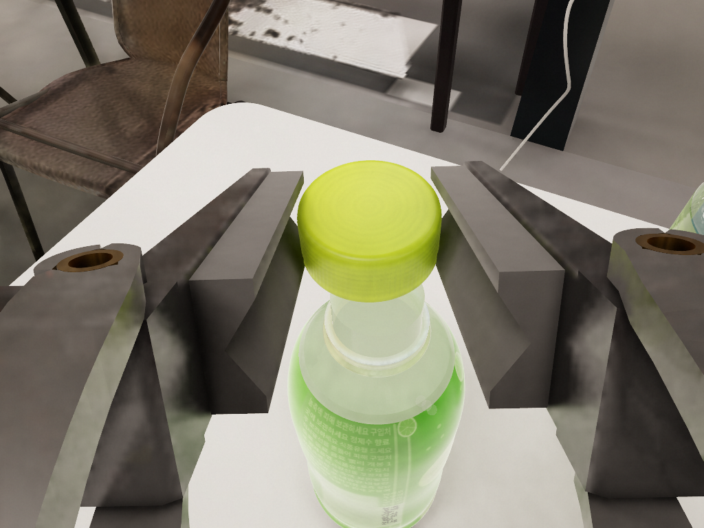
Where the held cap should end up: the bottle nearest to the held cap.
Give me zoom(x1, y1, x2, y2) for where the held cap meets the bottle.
zoom(240, 190, 520, 470)
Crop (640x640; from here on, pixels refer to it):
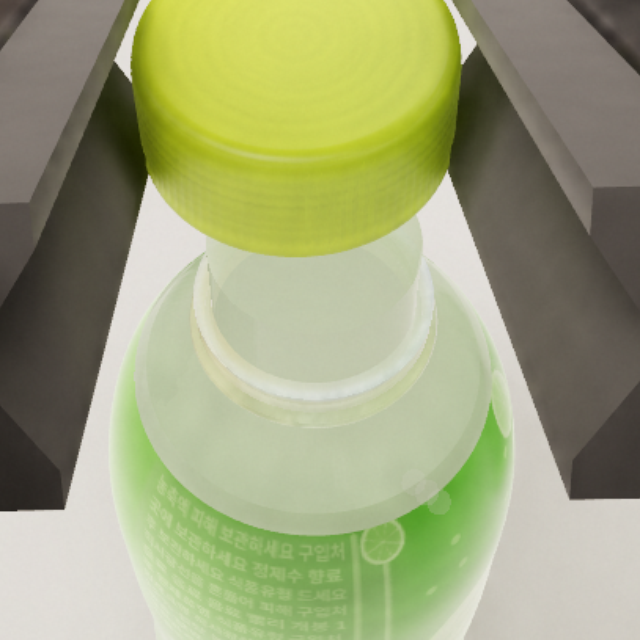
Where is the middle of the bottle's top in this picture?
(314, 239)
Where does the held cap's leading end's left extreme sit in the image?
(141, 128)
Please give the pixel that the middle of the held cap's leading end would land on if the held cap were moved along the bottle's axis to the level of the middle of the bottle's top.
(297, 278)
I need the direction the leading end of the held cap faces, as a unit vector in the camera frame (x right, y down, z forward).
[0.04, 0.61, 0.79]
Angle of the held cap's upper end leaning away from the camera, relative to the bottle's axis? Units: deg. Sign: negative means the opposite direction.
-1
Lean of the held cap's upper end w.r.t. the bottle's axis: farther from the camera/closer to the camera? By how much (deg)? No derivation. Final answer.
Closer, 1 degree
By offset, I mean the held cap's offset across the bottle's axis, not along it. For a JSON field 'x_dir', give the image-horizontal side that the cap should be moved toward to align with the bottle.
right
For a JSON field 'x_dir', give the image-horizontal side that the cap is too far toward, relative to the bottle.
left
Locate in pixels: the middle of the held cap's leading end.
(297, 127)
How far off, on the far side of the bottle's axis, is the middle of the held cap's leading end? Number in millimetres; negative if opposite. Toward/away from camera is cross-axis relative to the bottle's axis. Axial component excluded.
-5.4
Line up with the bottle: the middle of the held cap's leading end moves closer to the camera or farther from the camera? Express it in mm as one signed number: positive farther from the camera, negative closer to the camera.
5.4
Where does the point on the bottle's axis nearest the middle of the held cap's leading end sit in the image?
(316, 87)
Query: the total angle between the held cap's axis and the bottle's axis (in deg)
1 degree
